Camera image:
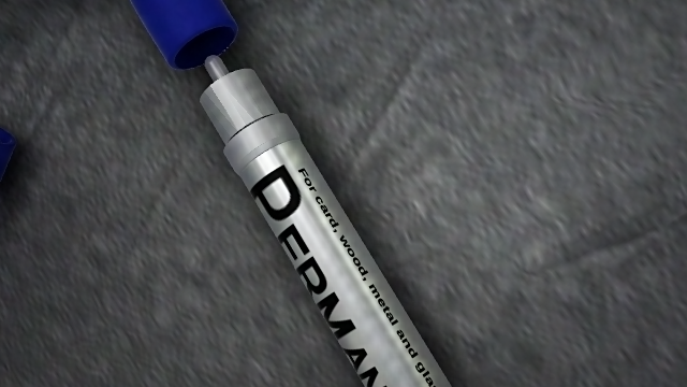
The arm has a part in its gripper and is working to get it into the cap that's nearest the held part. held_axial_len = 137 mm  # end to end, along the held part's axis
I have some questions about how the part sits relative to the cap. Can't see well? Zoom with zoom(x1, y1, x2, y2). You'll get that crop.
zoom(60, 0, 350, 290)
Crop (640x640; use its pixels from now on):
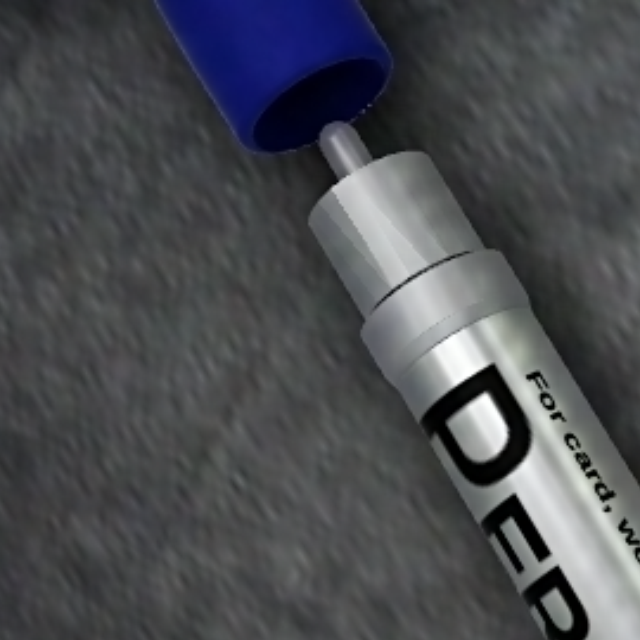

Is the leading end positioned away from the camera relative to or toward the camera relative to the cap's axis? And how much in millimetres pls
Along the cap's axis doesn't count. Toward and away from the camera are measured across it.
Toward, 1.6 mm

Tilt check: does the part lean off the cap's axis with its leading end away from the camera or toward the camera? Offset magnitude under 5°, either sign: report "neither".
neither

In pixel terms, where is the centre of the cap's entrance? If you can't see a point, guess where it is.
[319, 105]

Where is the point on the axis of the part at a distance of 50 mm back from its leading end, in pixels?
[605, 581]

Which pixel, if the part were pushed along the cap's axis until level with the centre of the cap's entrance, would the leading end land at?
[314, 100]

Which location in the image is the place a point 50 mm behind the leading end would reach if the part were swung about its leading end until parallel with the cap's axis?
[610, 579]

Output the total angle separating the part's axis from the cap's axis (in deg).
1°
